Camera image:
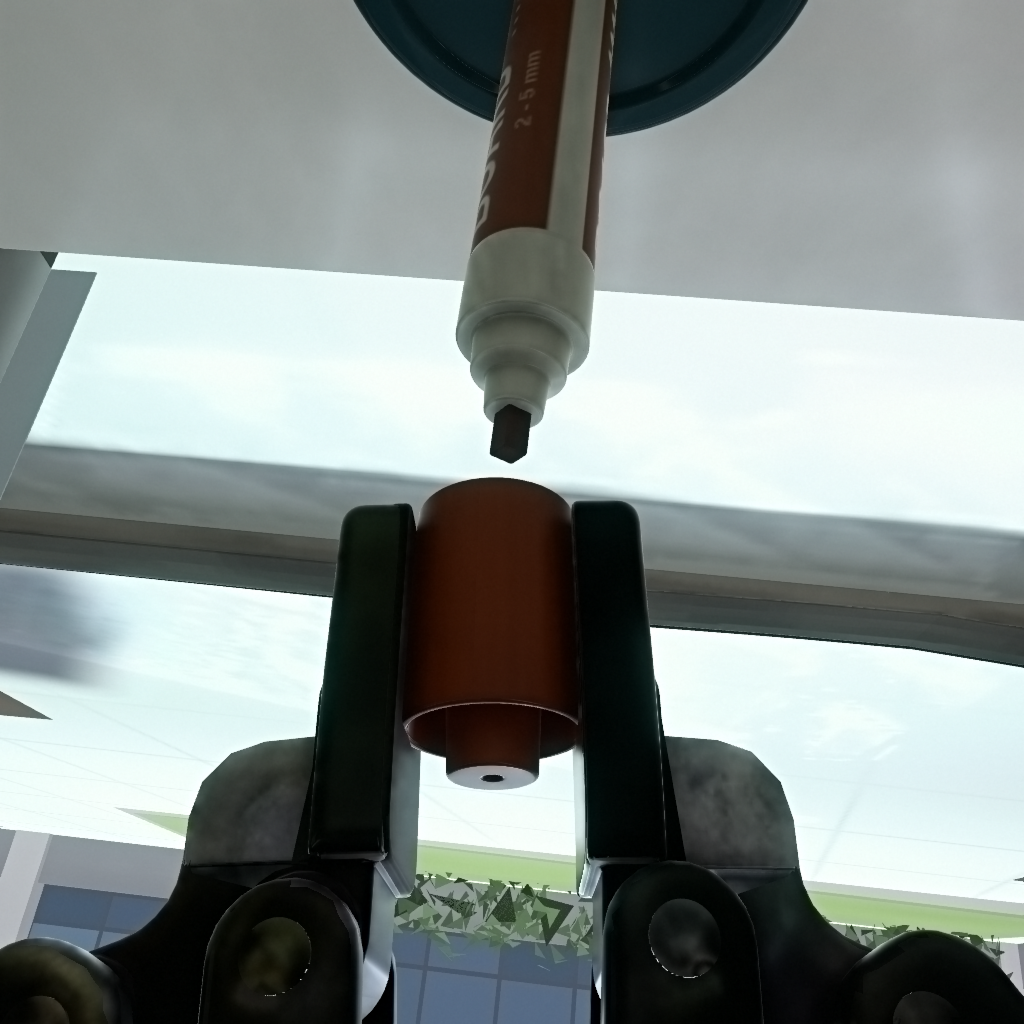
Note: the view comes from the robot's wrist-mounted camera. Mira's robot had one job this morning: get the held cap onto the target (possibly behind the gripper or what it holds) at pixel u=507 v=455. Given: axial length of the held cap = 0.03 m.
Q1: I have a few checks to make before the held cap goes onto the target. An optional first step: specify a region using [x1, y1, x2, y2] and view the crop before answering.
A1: [250, 260, 770, 780]
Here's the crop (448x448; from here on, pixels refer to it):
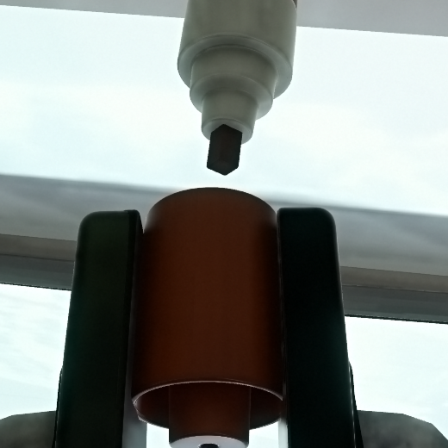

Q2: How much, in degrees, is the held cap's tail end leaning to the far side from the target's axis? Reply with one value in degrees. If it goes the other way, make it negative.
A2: -5

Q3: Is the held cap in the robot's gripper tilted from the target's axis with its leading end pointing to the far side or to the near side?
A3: far side

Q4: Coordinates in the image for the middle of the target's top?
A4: (222, 168)

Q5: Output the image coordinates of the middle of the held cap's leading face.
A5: (212, 223)

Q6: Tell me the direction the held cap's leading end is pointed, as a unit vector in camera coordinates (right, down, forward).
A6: [0.00, -0.84, 0.54]

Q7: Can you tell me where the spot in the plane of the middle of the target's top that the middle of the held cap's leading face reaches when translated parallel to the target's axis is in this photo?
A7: (220, 162)

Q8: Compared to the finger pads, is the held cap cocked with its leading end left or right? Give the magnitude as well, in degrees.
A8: right, 1°

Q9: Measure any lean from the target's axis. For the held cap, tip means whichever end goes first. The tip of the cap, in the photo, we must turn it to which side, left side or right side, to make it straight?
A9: right

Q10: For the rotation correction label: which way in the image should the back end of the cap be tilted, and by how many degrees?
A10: Left, 6°

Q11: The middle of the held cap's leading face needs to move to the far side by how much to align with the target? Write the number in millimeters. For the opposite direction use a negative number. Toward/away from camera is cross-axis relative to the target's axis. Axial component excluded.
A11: 1.5

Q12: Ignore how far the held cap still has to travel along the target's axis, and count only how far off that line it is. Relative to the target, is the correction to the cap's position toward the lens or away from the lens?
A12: Away from the lens

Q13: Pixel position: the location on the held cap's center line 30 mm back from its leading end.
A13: (208, 444)

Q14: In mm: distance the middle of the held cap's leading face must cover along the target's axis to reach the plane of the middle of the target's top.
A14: 9.8 mm
